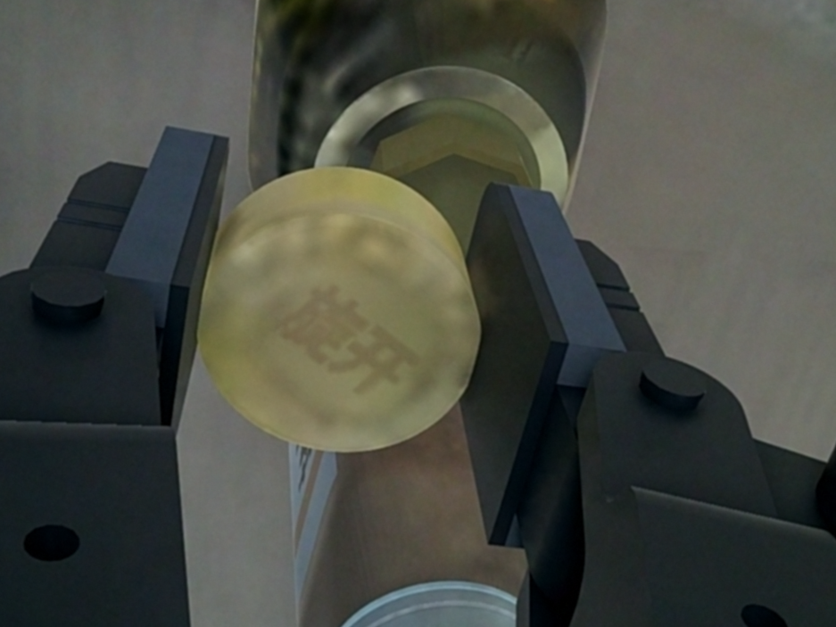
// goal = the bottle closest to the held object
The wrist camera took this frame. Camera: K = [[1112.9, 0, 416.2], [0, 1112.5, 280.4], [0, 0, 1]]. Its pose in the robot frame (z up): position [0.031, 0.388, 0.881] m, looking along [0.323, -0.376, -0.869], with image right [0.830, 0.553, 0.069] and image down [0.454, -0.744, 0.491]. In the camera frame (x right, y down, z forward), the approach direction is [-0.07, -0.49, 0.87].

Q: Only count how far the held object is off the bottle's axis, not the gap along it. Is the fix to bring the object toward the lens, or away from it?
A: Away from the lens, 4.2 mm.
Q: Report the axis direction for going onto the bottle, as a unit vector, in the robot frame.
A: [0.00, 0.00, -1.00]
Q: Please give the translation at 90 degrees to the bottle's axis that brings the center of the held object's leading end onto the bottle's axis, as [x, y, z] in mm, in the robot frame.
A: [14.3, 6.2, 0.0]
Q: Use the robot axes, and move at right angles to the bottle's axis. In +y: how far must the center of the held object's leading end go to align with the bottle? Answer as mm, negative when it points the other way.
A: 6.2
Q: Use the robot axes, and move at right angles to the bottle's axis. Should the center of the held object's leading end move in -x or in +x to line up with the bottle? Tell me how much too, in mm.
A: +x, 14.3 mm
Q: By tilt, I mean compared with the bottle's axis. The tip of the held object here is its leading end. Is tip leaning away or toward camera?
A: away
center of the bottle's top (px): (453, 232)
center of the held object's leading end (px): (335, 281)
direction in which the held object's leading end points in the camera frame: [-0.05, -0.46, 0.88]
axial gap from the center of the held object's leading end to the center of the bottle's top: 17.0 mm
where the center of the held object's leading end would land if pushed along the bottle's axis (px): (335, 216)
